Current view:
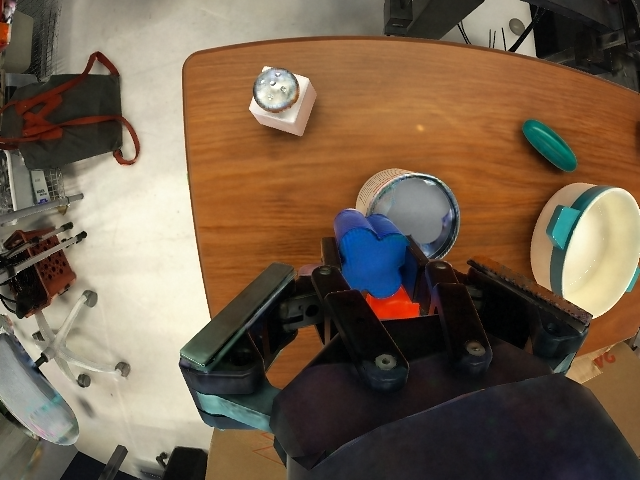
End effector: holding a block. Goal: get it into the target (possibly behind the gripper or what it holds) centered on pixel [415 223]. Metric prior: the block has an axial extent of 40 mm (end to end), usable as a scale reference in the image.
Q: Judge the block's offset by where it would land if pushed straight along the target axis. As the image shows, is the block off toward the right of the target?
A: No

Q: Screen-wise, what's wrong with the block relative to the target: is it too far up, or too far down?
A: It's too far down on the screen.

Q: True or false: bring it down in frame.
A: False

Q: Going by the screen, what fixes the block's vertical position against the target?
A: Bring it higher

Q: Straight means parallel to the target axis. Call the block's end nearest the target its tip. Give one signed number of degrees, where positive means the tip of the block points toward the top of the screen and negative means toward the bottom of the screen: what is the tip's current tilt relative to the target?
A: 3

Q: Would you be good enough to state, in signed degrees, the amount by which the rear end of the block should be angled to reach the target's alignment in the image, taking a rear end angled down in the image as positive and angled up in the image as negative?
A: -3°

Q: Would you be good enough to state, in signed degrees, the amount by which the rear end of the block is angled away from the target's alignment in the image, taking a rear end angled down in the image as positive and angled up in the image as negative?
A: +3°

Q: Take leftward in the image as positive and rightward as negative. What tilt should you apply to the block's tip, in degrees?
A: -2°

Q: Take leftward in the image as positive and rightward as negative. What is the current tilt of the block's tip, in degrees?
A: 2°

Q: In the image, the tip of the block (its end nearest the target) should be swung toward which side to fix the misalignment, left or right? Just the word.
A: right
